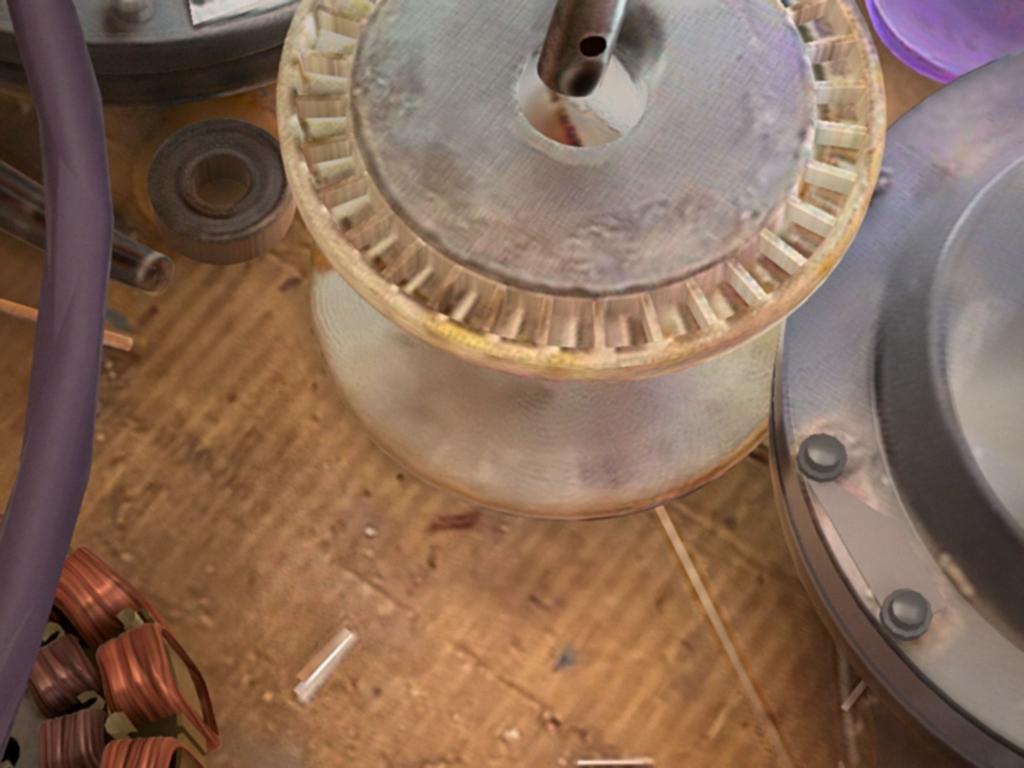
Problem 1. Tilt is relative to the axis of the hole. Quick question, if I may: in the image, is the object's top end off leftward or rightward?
It is off 10° rightward.
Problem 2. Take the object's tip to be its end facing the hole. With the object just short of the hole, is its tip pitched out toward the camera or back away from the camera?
Out toward the camera
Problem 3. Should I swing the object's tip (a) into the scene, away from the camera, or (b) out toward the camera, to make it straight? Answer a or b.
a
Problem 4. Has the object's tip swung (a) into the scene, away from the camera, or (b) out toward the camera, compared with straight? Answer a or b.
b
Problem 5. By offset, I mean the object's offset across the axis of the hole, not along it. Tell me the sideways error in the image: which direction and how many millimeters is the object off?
Left, 3.0 mm
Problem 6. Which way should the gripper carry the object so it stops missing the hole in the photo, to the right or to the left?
It should carry it to the right.
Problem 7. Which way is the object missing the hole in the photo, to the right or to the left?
It's missing it to the left.
